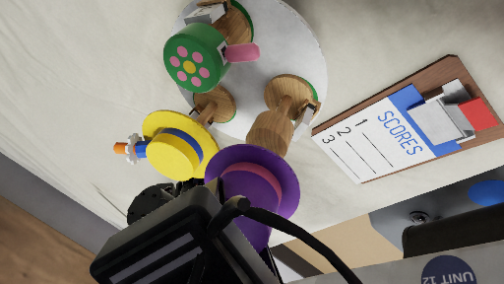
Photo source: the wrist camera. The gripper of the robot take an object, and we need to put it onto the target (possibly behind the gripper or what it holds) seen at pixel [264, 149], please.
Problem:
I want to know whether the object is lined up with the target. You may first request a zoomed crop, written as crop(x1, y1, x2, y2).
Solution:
crop(190, 110, 360, 280)
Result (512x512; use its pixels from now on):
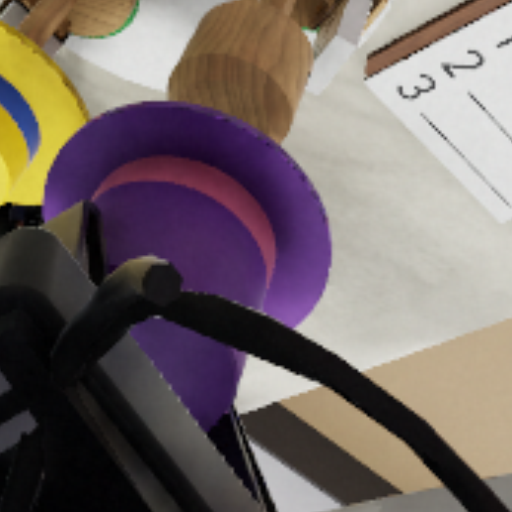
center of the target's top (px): (222, 117)
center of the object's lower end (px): (183, 231)
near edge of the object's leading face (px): (237, 117)
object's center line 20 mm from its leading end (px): (160, 281)
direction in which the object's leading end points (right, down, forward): [0.27, -0.46, 0.85]
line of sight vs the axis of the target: 47°
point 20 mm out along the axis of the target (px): (200, 166)
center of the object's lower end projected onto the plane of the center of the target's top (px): (229, 129)
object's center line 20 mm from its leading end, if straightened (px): (155, 294)
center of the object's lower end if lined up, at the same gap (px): (175, 219)
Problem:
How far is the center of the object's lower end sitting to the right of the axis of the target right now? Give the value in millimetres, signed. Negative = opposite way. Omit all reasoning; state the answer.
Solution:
3
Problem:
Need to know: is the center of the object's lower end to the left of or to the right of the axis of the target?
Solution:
right
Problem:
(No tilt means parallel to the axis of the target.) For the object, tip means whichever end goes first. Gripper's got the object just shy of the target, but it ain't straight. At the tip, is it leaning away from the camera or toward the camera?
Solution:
Away
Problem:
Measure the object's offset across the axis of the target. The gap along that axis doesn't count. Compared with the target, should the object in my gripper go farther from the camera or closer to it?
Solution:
It should go closer to the camera.
